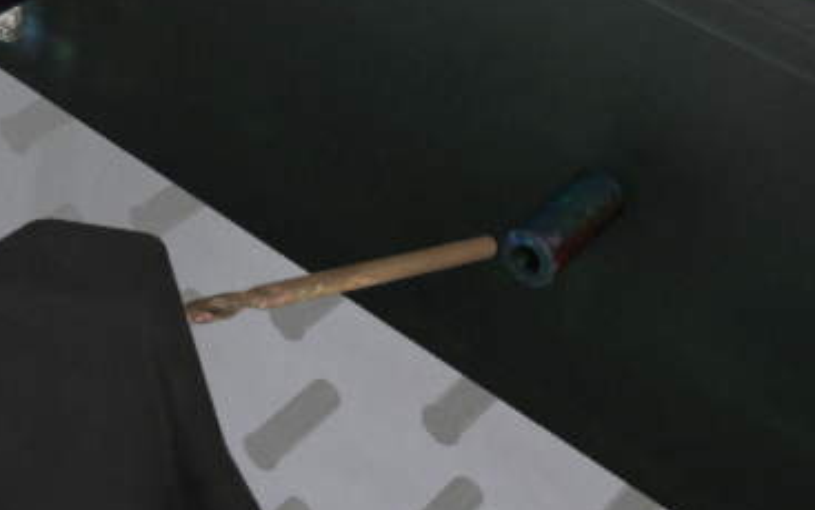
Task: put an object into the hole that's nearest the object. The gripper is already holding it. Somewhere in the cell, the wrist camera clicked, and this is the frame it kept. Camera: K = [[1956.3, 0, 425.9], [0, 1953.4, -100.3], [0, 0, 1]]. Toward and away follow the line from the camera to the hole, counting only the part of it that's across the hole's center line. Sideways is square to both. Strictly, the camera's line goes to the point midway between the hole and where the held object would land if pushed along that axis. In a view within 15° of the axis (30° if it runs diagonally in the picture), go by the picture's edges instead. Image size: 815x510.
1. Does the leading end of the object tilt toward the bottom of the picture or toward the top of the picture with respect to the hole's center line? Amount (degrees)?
19.4° down
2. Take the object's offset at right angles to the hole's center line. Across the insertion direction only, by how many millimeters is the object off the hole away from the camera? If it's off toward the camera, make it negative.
+0.9 mm
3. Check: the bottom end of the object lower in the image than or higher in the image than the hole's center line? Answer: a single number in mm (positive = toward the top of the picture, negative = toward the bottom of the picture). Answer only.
3.4
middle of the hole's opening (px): (526, 259)
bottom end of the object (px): (489, 246)
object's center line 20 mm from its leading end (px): (341, 280)
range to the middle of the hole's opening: 20.2 cm
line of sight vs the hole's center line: 45.3°
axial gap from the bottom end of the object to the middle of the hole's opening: 1.8 mm
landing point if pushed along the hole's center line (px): (499, 238)
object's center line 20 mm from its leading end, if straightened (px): (373, 346)
